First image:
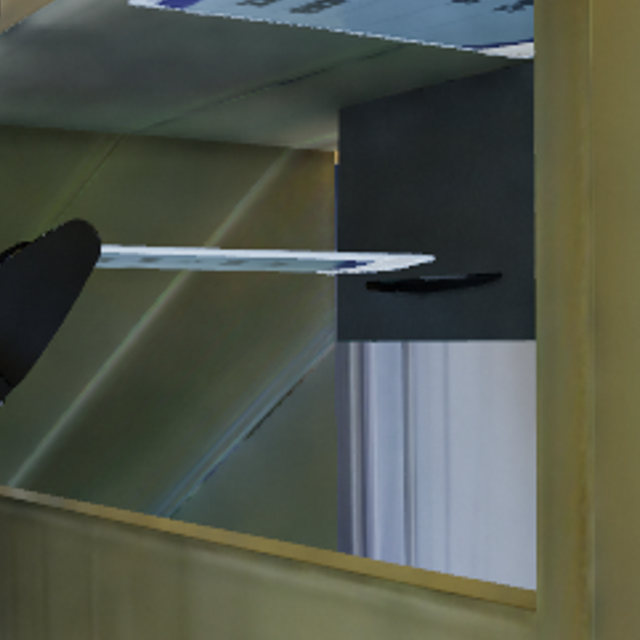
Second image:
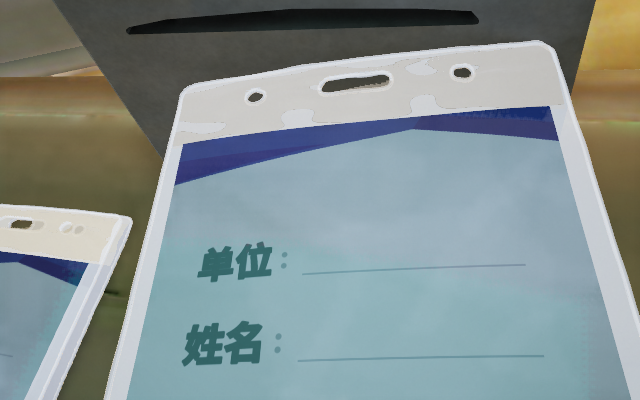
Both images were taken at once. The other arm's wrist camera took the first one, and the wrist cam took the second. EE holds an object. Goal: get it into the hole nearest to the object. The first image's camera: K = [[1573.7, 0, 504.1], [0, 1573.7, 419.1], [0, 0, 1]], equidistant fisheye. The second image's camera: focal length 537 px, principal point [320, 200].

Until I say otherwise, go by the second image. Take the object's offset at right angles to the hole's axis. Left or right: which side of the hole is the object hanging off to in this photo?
right
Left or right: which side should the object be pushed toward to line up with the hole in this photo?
left
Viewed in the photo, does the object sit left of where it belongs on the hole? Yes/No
No
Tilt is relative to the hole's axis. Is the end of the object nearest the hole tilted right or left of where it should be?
left
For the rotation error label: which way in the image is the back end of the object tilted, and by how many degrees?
Right, 8.7°
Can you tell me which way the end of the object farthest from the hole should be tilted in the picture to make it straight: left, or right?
Left
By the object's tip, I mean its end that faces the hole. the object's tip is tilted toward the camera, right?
no
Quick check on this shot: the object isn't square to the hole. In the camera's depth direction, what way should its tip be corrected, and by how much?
Toward the camera, 3.5°
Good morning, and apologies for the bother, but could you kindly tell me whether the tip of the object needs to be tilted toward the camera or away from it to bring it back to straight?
Toward
